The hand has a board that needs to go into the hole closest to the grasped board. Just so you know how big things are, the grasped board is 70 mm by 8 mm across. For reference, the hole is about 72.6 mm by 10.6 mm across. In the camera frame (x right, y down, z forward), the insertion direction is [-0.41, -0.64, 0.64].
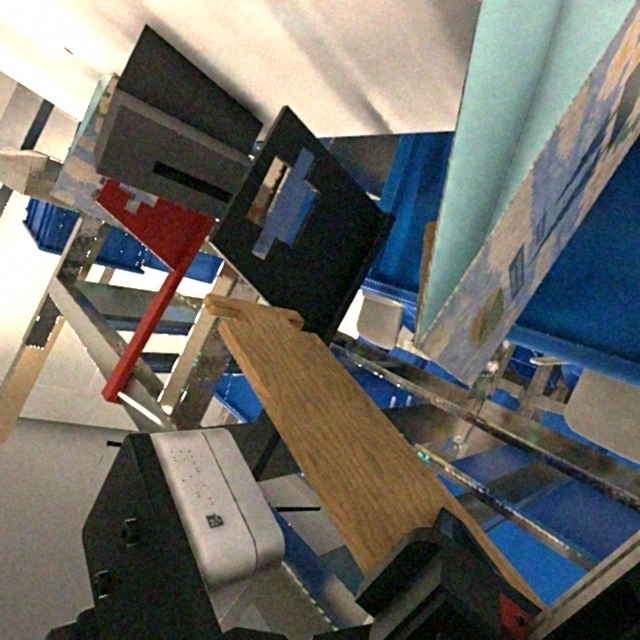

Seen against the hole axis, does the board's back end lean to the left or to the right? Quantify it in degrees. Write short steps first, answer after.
Leading end at (252, 306)
50 mm back along its center line: (290, 357)
If it were straight, that would be at (280, 363)
The difference has a component of 10.9 px to the right
At about 1.82 px/mm, that's 10.9 / 1.82 = 6.0 mm
Its back end leans asin(6.0 / 50) = 7° that way, so its leading end points to the left
Answer: Right, 7 degrees
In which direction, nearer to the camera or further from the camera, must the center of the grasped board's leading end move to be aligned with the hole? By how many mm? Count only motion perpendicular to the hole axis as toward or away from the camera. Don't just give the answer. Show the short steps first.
Leading end at (252, 306), hole at (195, 183)
Gap along the axis ≈ 165.5 mm
Pushed straight in, it lands at (195, 191)
Its miss has a component of 7.2 px further from the camera
Scale that way ≈ 1.09 px/mm
Offset = 7.2 / 1.09 = 6.6 mm
Answer: Nearer, 6.6 mm
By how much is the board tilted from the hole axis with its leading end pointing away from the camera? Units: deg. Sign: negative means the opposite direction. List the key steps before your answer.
If it were straight, the board would be seen about 44° from end-on
It's seen about 44° from end-on
Its back end leans 44 - 44 = 0°
Answer: 0
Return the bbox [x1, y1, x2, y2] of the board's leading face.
[201, 292, 295, 318]
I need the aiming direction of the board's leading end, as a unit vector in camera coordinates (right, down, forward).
[-0.52, -0.58, 0.63]
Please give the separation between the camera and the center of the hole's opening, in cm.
39.3 cm
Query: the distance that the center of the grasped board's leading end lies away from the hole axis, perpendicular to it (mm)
7.0 mm
